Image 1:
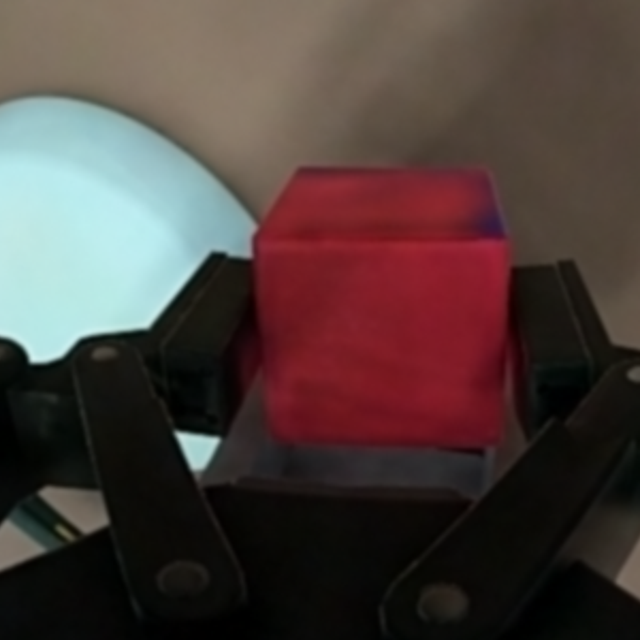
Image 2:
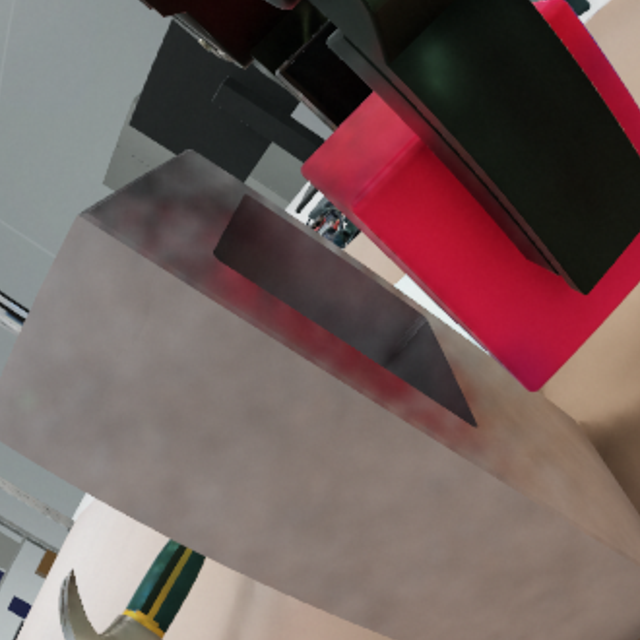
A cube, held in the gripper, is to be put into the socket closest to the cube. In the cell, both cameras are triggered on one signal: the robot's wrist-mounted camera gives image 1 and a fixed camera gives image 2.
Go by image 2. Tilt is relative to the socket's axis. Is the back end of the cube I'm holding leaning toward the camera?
No.
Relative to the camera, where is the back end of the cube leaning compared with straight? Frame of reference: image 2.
Away from the camera
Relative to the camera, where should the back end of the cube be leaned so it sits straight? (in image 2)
Toward the camera
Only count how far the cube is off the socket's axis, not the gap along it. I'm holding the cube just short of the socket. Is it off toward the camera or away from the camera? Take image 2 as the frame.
It's off away from the camera.
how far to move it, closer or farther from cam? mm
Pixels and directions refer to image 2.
closer, 2.5 mm
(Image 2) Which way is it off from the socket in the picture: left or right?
Right
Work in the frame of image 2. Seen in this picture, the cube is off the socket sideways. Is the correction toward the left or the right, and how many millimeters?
Toward the left, 6.7 mm
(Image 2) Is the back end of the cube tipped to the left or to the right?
right
